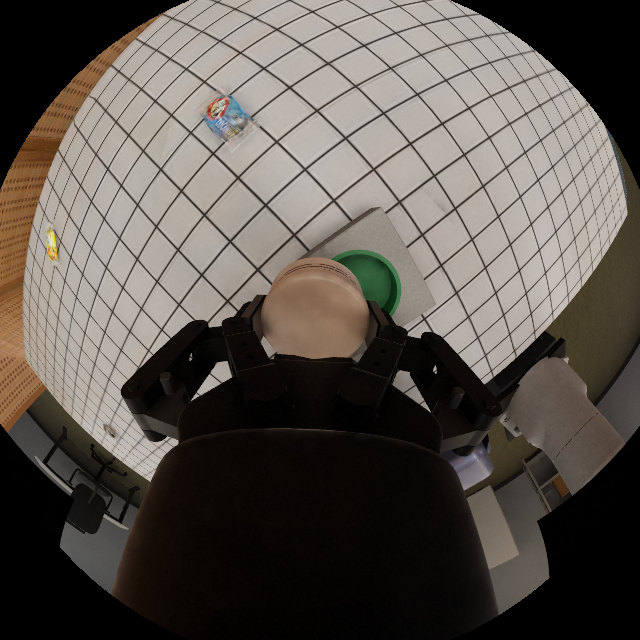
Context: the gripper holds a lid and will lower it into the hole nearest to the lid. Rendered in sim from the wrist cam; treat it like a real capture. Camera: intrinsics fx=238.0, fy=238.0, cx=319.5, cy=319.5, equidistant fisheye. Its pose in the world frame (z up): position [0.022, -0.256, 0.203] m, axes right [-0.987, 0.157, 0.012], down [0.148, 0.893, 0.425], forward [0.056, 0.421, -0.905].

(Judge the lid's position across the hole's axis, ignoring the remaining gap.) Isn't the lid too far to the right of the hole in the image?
No
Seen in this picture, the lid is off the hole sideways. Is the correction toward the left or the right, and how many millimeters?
Toward the right, 32 mm
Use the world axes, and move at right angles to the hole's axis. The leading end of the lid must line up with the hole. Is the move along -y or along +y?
+y
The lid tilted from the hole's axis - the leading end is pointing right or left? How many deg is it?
3° right
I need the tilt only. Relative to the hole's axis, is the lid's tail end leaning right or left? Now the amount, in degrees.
3° left
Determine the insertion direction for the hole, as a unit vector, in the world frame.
[0.00, 0.00, -1.00]
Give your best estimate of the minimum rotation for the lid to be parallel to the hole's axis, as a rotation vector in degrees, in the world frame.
[6, -2, 0]
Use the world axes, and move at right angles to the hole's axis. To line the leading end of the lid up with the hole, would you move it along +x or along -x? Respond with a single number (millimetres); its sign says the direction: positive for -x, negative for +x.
34
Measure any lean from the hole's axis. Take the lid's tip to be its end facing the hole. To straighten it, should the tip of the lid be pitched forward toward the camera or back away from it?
The tip should be pitched back away from the camera.
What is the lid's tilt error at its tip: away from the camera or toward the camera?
The tip is off by 6° toward the camera.
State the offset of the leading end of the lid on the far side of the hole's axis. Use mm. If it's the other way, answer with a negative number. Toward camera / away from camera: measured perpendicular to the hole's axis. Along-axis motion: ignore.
-13
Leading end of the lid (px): (315, 302)
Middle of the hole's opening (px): (358, 294)
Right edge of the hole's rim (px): (396, 284)
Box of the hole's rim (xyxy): [318, 254, 397, 330]
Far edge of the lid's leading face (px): (327, 339)
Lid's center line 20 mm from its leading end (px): (315, 317)
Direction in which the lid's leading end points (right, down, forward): [0.01, -0.52, 0.85]
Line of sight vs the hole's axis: 21°
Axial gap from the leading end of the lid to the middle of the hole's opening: 30 mm
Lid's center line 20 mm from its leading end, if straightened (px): (315, 314)
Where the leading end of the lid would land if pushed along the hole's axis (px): (316, 289)
